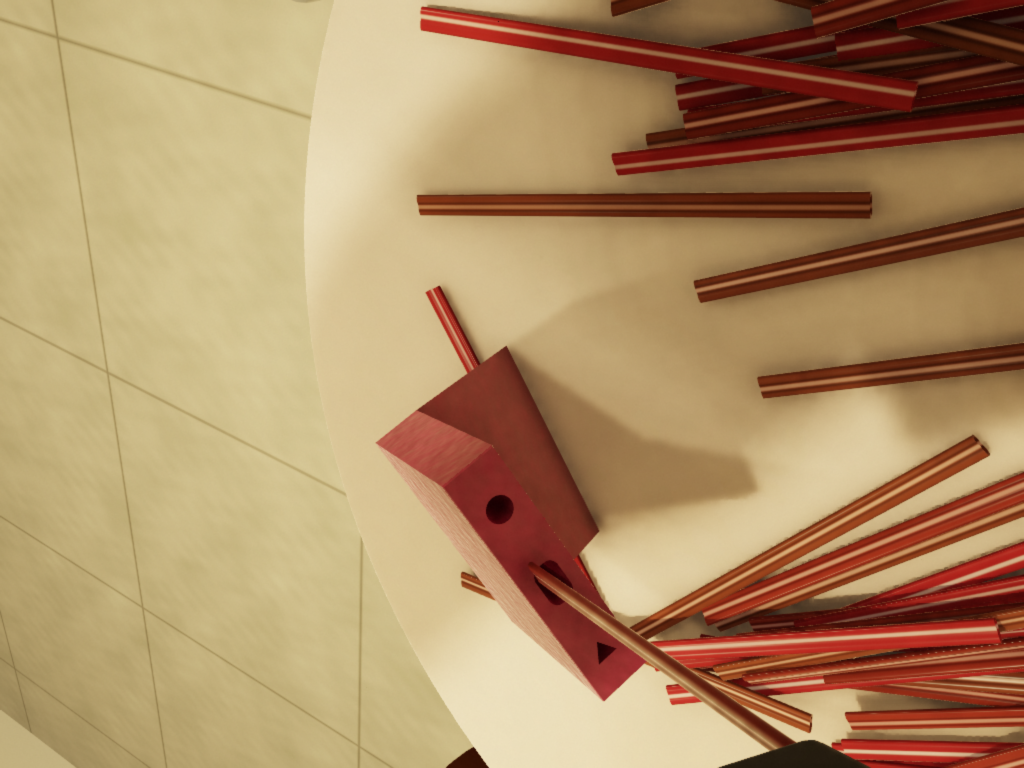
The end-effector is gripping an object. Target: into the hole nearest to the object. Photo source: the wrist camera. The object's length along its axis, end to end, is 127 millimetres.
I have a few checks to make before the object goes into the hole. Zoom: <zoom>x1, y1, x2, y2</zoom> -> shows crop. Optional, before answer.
<zoom>470, 490, 630, 650</zoom>
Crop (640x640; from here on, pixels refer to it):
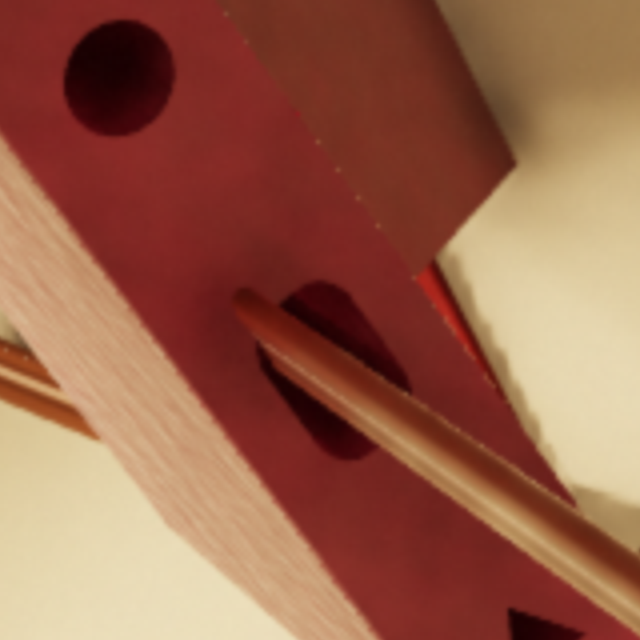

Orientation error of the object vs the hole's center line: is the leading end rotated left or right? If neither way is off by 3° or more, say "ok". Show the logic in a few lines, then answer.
Leading end at (269, 332)
30 mm back along its center line: (470, 474)
If it were straight, that would be at (521, 512)
The difference has a component of 50.8 px left
At about 19.23 px/mm, that's 50.8 / 19.23 = 2.6 mm
Its rear end leans asin(2.6 / 30) = 5° that way, so its leading end points right
Answer: right

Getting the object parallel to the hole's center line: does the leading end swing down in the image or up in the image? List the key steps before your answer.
Leading end at (269, 332)
30 mm back along its center line: (470, 474)
If it were straight, that would be at (521, 512)
The difference has a component of 43.6 px up in the image
At about 20.51 px/mm, that's 43.6 / 20.51 = 2.1 mm
Its rear end leans asin(2.1 / 30) = 4° that way, so its leading end points down in the image
Answer: up

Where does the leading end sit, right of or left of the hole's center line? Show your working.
Leading end at (269, 332), hole at (334, 371)
Gap along the axis ≈ 1.0 mm
Pushed straight in, it lands at (261, 327)
Its miss has a component of 73.5 px left
Scale that way ≈ 16.87 px/mm
Offset = 73.5 / 16.87 = 4.4 mm
Answer: left

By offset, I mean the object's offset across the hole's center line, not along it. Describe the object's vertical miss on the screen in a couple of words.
Too far up

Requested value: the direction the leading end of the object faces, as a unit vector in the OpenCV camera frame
[-0.29, -0.04, 0.96]
